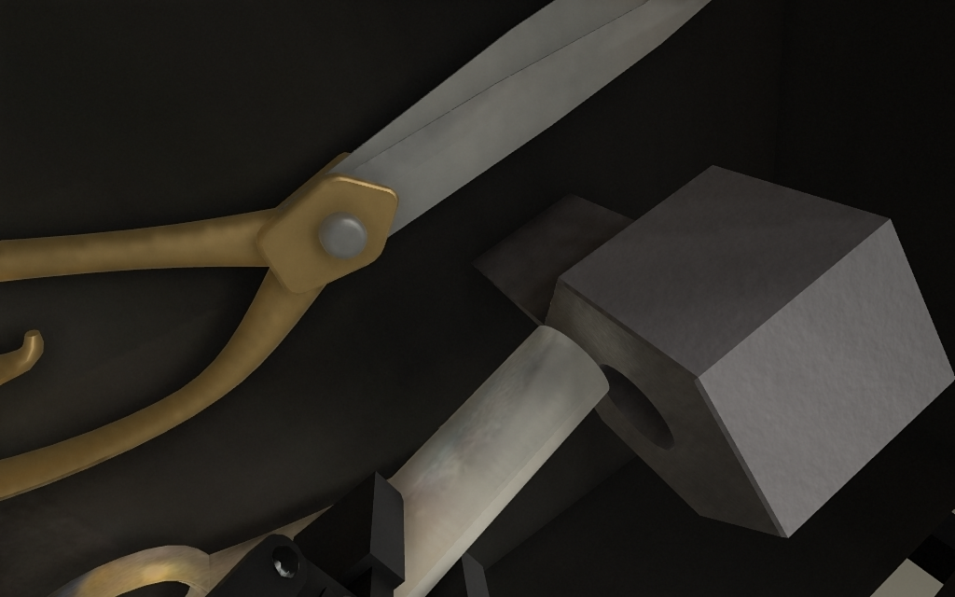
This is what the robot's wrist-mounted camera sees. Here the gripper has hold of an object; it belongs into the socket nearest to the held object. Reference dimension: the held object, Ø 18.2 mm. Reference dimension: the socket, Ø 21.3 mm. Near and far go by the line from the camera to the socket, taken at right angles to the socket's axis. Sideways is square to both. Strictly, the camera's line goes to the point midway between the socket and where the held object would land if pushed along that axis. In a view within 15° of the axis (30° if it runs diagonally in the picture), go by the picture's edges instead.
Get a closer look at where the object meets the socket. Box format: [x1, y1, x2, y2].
[300, 130, 740, 570]
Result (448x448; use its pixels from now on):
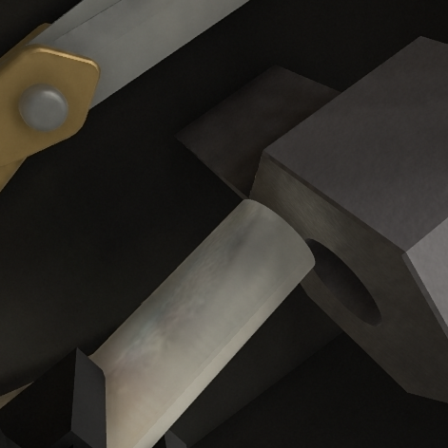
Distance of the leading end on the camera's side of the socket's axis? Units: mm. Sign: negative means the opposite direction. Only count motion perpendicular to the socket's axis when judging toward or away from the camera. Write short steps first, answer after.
Leading end at (277, 232), socket at (339, 281)
Gap along the axis ≈ 5.0 mm
Pushed straight in, it lands at (297, 217)
Its miss has a component of 10.1 px closer to the camera
Scale that way ≈ 1.48 px/mm
Offset = 10.1 / 1.48 = 6.8 mm
=> +6.8
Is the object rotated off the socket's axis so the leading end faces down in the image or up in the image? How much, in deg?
9° up
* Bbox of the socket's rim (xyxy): [302, 238, 381, 326]
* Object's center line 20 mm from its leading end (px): (206, 308)
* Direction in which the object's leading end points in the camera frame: [0.70, -0.68, 0.21]
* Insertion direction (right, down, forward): [0.80, -0.57, 0.16]
